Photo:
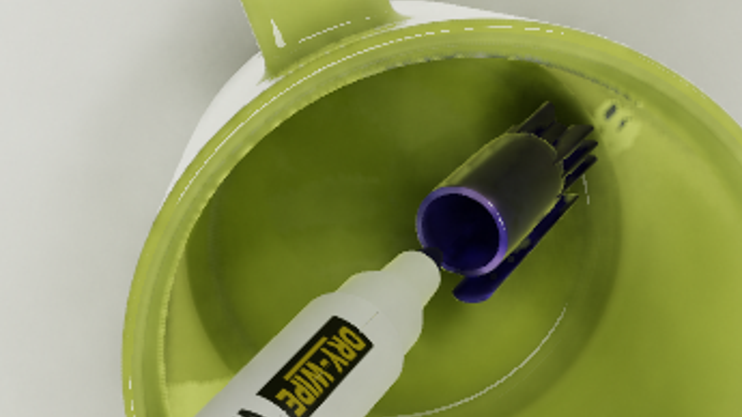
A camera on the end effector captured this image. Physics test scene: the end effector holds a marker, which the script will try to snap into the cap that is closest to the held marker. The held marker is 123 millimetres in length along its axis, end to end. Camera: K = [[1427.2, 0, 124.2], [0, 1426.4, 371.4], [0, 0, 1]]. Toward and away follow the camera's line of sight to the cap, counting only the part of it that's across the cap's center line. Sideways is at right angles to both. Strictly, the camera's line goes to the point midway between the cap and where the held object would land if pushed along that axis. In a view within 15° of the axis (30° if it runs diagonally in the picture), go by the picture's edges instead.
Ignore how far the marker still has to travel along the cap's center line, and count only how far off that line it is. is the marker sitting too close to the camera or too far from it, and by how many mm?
too close to the camera, 8 mm
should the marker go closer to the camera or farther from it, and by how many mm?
farther from the camera, 8 mm
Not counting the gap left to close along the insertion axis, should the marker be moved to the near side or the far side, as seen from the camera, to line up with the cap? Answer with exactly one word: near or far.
far
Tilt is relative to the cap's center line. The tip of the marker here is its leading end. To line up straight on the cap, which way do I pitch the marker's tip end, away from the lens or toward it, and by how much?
Toward the lens, 2°
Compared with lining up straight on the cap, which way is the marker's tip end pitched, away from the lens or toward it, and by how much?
Away from the lens, 2°
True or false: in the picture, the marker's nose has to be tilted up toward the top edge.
False
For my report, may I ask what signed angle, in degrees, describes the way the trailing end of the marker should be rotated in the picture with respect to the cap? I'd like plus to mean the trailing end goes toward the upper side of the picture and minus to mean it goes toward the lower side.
+2°
